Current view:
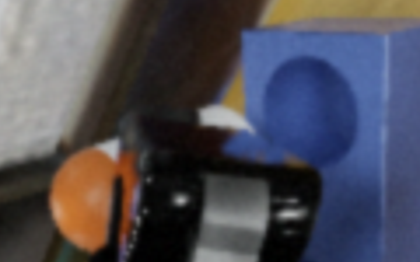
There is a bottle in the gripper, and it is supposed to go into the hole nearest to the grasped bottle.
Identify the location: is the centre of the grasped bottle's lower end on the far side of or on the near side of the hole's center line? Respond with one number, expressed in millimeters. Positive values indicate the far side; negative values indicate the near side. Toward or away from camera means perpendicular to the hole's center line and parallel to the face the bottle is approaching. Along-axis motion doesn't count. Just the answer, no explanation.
4
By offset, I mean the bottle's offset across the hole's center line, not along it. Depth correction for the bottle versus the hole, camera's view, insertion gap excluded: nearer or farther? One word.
nearer
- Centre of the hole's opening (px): (307, 113)
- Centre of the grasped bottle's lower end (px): (225, 160)
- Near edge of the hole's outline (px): (355, 98)
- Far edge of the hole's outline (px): (266, 127)
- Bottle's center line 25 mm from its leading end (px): (162, 180)
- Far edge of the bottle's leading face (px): (192, 170)
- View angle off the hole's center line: 38°
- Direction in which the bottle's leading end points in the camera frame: [0.80, -0.24, 0.55]
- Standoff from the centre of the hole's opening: 39 mm
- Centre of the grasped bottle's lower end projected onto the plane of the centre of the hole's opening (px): (303, 135)
